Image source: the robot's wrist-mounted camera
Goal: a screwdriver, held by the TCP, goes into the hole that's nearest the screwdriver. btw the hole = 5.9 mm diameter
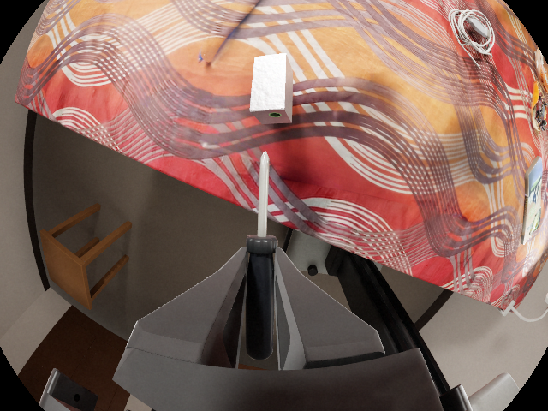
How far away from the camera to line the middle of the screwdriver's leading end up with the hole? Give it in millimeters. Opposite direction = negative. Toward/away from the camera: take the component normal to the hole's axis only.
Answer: 3.7
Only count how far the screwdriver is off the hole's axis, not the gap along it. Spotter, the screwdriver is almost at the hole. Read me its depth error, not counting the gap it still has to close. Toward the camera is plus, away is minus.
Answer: +3.7 mm
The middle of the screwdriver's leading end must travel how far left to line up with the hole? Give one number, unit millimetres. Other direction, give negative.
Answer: -4.3
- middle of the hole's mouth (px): [275, 115]
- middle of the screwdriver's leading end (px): [265, 151]
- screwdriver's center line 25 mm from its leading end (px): [263, 198]
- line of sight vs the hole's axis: 67 degrees
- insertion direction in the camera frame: [0.04, -1.00, -0.03]
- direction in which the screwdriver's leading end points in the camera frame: [0.04, -1.00, -0.04]
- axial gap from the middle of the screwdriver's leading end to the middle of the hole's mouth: 22.7 mm
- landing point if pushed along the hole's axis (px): [267, 112]
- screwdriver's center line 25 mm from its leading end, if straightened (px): [263, 198]
